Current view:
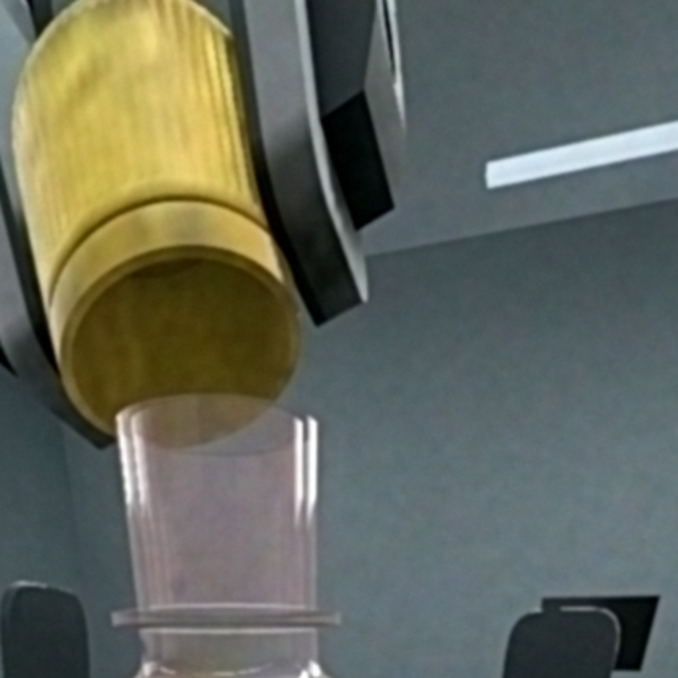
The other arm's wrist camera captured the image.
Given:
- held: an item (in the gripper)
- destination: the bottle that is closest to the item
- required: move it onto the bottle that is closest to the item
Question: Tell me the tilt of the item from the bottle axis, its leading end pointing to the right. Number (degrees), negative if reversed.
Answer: 9

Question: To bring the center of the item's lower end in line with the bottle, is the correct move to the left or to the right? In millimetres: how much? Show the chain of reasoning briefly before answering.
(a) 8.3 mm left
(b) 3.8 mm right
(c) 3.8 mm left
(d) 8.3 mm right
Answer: Leading end at (183, 365), bottle at (217, 428)
Gap along the axis ≈ 6.7 mm
Pushed straight on, it lands at (188, 437)
Its miss has a component of 29.7 px to the left
Scale that way ≈ 7.76 px/mm
Offset = 29.7 / 7.76 = 3.8 mm
Answer: b

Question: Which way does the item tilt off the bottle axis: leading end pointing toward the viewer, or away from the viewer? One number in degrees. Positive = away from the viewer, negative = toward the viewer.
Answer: -17

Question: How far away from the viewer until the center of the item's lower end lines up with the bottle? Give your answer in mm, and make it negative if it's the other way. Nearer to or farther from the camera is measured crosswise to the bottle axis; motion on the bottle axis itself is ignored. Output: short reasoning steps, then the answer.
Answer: Leading end at (183, 365), bottle at (217, 428)
Gap along the axis ≈ 6.7 mm
Pushed straight on, it lands at (188, 437)
Its miss has a component of 10.8 px away from the viewer
Scale that way ≈ 2.31 px/mm
Offset = 10.8 / 2.31 = 4.7 mm
Answer: -4.7
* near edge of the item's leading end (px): (165, 246)
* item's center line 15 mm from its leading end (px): (153, 209)
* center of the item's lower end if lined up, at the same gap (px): (213, 351)
